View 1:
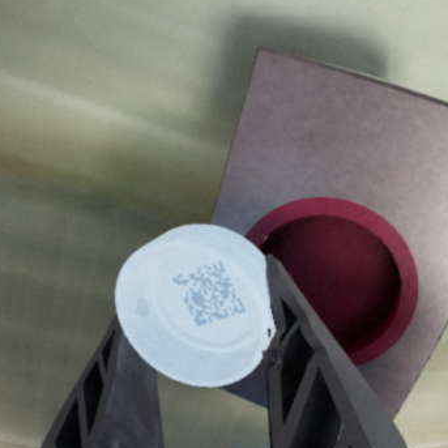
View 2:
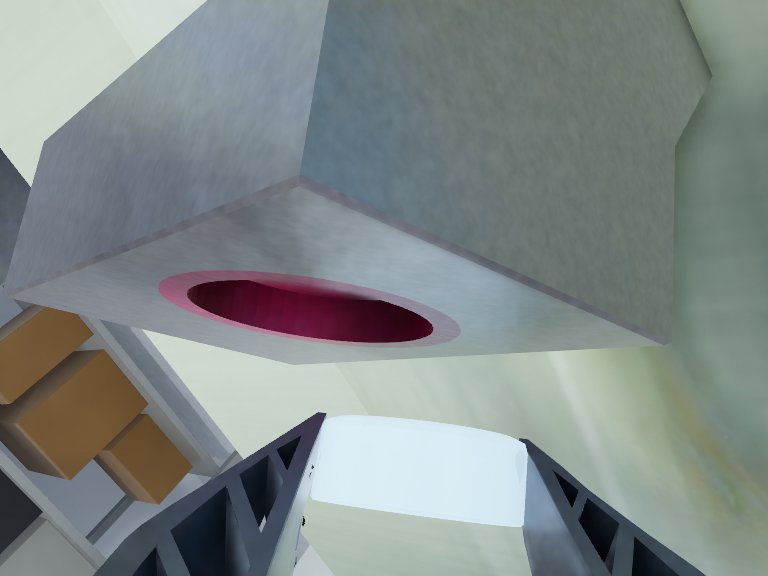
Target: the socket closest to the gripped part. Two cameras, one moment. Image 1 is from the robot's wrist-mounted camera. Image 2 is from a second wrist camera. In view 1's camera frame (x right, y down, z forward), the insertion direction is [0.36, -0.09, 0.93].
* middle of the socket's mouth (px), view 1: x=322, y=290
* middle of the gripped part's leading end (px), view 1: x=210, y=293
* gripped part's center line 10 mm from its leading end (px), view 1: x=191, y=313
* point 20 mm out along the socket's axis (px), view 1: x=305, y=330
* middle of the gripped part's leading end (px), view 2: x=424, y=430
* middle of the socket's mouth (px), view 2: x=311, y=316
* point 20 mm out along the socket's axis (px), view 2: x=290, y=453
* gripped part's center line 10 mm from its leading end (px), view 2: x=417, y=495
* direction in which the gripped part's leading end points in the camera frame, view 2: [0.12, -0.95, 0.28]
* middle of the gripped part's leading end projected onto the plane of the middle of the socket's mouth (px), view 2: x=433, y=345
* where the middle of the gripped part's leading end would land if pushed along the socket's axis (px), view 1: x=231, y=271

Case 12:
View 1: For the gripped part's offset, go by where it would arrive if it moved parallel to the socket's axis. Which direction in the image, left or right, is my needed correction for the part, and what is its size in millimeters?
Right, 22 mm

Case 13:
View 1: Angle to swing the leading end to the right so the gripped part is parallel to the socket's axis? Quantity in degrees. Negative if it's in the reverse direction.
1

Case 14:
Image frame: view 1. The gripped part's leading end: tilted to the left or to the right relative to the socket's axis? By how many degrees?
left, 1°

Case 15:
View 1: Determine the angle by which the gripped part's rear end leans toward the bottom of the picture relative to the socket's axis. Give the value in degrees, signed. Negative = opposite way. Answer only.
1

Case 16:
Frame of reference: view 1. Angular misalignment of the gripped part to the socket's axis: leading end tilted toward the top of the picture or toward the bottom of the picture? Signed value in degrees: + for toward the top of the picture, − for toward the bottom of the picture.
1

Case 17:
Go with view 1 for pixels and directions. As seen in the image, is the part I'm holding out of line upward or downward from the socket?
upward
